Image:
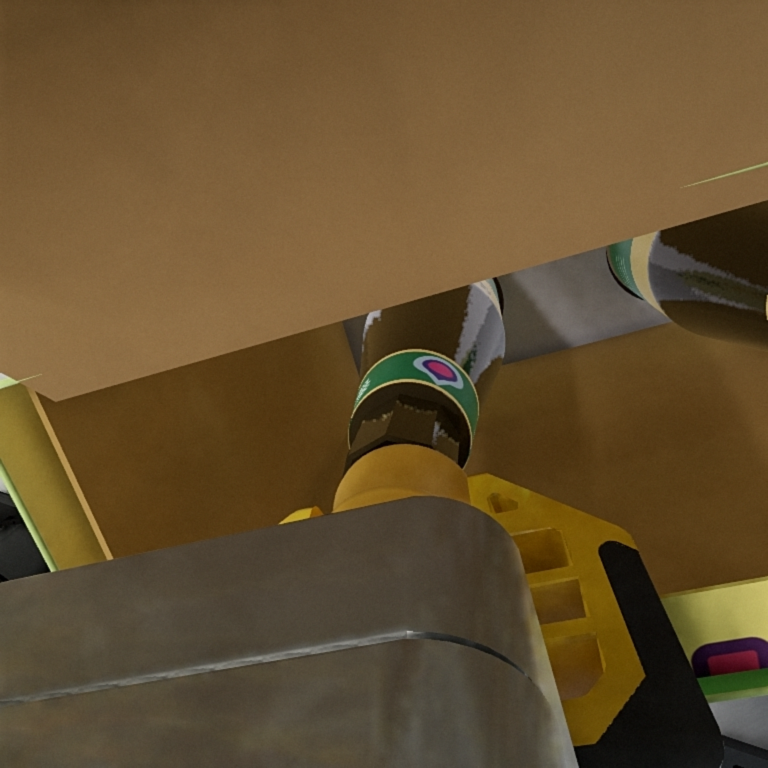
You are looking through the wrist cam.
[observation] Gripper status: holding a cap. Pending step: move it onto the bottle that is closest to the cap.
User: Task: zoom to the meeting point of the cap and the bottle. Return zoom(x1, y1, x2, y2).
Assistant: zoom(270, 380, 550, 660)
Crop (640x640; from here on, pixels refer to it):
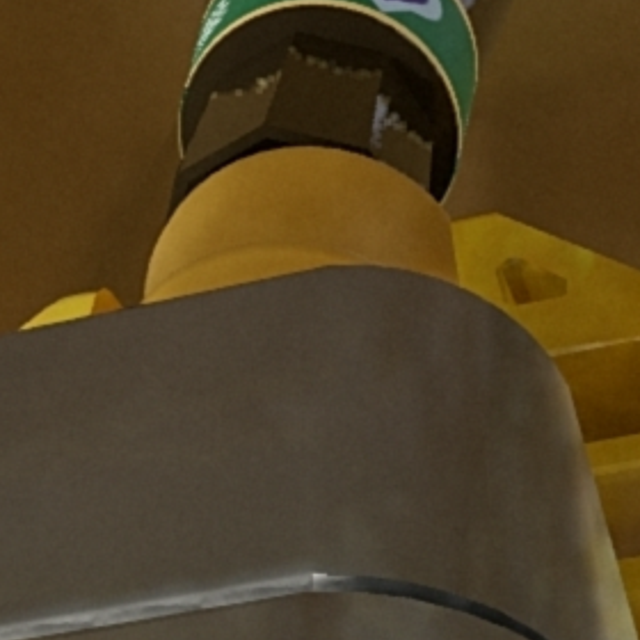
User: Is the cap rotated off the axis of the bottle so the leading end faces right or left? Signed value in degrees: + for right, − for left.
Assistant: -1
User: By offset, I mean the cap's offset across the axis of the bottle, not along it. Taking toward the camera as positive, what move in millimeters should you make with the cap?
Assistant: 3.2 mm
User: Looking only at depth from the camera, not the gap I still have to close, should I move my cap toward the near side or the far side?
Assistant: Toward the near side.
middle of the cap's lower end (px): (313, 298)
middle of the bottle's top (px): (288, 252)
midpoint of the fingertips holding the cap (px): (284, 280)
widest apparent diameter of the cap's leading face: 330 px
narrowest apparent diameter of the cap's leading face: 293 px
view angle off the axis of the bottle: 27°
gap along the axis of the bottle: 2.3 mm
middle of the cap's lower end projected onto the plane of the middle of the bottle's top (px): (315, 288)
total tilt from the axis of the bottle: 1°
